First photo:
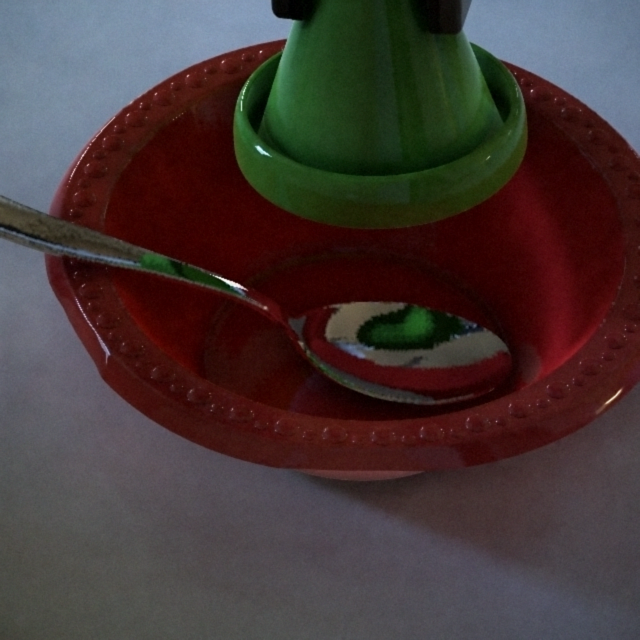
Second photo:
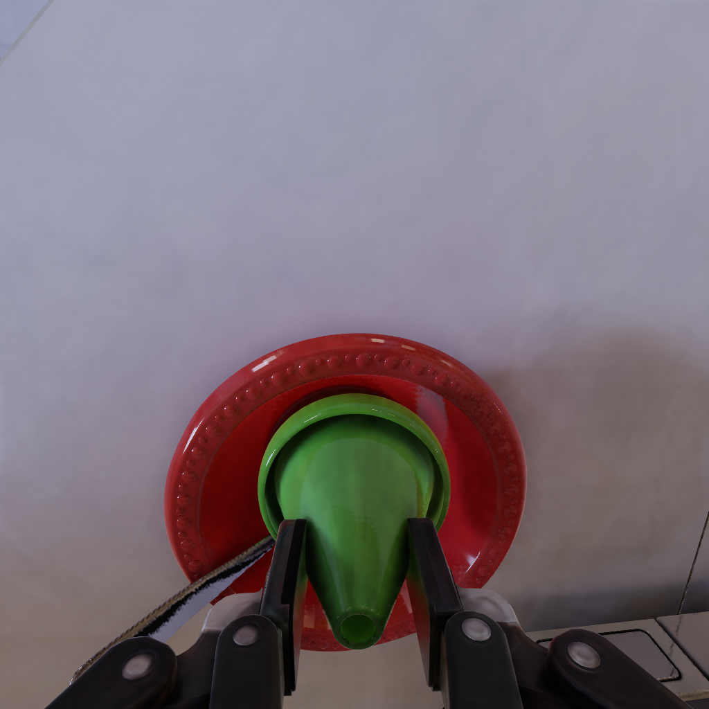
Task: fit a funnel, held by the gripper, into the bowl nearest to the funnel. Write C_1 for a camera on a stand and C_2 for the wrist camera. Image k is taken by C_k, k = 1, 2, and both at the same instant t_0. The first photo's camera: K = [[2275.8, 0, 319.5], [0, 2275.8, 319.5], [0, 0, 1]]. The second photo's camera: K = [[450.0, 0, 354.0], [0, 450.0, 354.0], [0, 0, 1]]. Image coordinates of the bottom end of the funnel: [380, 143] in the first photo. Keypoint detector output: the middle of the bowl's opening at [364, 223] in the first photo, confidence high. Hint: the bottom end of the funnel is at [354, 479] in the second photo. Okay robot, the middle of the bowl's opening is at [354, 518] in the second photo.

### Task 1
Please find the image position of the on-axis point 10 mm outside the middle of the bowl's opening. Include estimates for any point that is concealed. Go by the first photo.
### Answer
[366, 191]
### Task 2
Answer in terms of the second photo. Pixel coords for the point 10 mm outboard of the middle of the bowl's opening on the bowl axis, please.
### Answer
[357, 535]
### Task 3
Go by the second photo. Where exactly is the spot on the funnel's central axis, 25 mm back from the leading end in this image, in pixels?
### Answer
[355, 518]
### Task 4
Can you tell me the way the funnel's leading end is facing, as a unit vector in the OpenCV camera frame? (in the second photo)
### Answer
[-0.02, -0.23, 0.97]
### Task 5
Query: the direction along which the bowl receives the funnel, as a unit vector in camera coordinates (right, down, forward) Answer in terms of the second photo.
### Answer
[-0.12, -0.30, 0.95]
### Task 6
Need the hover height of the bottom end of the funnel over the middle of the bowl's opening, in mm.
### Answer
6
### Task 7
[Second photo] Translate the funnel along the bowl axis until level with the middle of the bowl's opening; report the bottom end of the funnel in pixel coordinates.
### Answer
[352, 471]
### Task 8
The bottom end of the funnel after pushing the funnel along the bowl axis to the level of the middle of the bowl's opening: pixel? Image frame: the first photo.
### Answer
[379, 162]
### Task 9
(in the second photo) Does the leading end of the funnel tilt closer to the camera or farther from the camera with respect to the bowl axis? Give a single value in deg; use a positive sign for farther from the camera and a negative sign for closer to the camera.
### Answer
5
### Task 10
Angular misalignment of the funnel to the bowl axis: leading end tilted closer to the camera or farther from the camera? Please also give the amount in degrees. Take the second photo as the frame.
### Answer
5° farther
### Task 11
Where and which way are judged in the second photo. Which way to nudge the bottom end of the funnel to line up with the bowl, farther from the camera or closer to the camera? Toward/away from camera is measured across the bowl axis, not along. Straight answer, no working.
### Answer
Farther
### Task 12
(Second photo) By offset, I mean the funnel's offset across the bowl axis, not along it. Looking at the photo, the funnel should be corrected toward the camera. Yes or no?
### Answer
No
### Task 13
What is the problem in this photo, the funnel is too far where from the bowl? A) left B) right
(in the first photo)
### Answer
B
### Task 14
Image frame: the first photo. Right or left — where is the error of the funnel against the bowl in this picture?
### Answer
Right
